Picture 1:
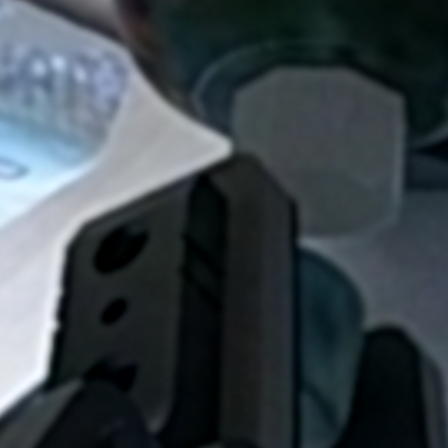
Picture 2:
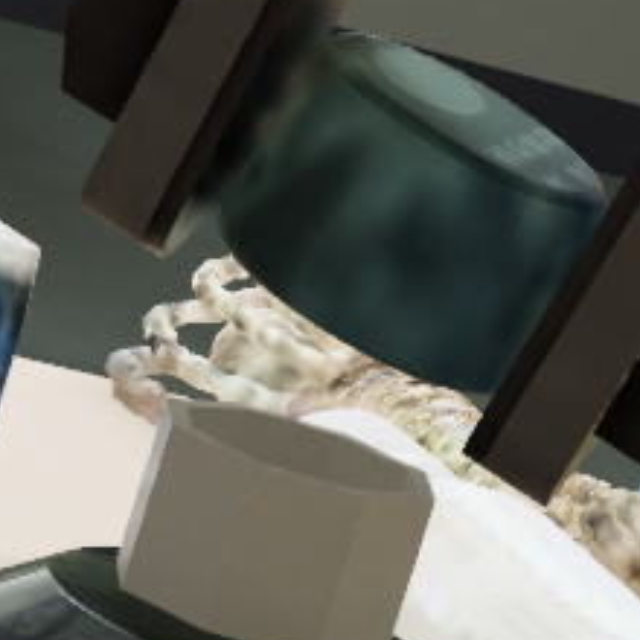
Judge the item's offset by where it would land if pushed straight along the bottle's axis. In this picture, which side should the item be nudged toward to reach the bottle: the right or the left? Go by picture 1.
It should be nudged toward the right.
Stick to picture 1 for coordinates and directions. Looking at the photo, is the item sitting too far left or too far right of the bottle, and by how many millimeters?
Too far left, 5 mm
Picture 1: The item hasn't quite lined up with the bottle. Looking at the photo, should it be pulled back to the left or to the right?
It should be pulled back to the right.
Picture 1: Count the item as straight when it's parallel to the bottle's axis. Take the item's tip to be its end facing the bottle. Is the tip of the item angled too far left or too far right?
Too far right
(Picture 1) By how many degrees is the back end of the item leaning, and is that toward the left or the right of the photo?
6°, toward the left.
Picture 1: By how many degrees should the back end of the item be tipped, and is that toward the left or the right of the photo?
6°, toward the right.
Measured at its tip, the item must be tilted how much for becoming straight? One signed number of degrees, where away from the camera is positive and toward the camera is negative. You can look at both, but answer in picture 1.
-11°
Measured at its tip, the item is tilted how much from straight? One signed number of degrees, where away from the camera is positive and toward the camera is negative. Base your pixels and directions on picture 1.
+11°
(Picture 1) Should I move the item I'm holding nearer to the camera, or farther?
I should move it nearer.
